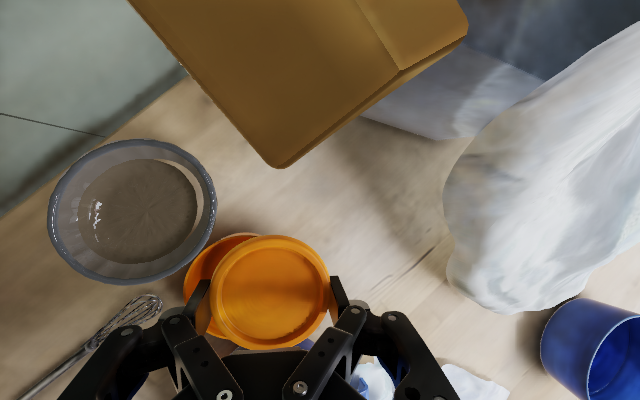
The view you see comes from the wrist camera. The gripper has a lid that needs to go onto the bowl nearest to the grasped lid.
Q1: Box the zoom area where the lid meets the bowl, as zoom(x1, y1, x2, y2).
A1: zoom(130, 130, 380, 380)
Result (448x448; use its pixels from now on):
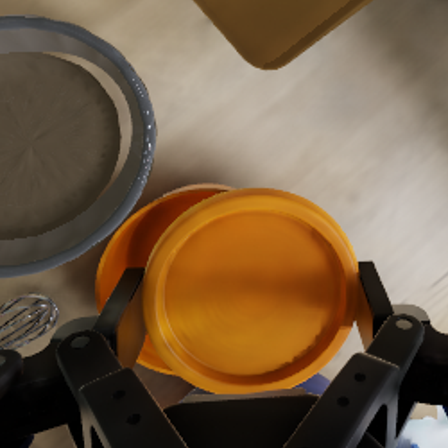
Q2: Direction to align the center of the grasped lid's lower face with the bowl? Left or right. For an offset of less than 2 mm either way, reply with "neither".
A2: Left
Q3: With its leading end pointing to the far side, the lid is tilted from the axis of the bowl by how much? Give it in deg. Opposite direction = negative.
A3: 1
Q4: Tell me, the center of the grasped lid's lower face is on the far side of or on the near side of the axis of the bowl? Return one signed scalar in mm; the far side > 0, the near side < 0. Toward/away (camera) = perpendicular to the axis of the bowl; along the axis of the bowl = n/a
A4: 0.7
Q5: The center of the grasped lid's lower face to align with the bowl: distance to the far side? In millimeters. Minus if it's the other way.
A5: -0.7
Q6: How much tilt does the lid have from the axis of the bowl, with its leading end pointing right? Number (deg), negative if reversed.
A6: 6
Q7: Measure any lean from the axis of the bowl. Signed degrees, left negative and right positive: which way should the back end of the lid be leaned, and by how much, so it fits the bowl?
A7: +6°
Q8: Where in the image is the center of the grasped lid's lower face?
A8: [254, 290]
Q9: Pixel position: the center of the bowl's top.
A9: [203, 284]
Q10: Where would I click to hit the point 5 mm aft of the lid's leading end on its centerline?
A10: [254, 296]
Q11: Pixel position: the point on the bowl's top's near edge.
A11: [196, 187]
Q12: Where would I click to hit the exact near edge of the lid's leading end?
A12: [248, 185]
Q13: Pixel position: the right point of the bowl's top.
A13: [301, 270]
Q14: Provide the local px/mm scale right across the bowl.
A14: 2.7
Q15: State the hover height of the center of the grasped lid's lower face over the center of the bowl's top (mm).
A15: 9.9 mm
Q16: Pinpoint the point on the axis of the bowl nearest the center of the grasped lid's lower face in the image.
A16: [203, 295]
